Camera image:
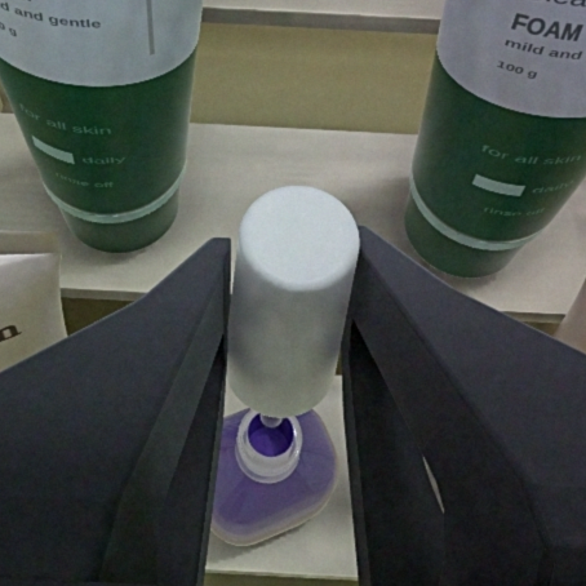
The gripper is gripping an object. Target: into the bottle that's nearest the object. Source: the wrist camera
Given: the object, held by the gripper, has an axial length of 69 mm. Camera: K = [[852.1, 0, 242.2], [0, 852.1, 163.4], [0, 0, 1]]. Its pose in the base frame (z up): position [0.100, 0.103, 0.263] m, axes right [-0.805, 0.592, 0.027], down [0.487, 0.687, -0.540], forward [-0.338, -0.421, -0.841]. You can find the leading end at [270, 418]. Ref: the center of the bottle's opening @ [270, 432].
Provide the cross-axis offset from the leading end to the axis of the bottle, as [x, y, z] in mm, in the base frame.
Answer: [-1.6, -0.8, 0.0]
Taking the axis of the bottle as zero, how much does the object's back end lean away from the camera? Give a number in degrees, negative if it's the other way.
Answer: 1.3
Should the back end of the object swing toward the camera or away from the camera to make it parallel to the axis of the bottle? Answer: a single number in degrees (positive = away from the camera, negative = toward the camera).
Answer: -1.3
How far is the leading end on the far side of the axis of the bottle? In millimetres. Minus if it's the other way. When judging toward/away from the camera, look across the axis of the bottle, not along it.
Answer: -2
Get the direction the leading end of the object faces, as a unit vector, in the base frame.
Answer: [0.01, 0.02, -1.00]
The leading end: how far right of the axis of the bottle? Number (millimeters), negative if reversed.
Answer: 0
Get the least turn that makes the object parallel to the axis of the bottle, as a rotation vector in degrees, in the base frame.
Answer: [-1, 1, 0]
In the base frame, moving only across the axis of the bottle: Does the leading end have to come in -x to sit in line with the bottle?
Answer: yes
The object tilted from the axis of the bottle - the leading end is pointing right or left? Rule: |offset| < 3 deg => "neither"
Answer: neither
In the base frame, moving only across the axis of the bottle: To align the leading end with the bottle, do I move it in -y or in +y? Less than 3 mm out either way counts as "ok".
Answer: ok
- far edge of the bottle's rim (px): [275, 410]
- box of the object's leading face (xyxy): [260, 407, 281, 429]
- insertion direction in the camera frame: [-0.03, 0.54, 0.84]
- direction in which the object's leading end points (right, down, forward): [-0.02, 0.56, 0.83]
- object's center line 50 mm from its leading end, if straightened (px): [291, 310]
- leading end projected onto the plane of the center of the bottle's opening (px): [266, 440]
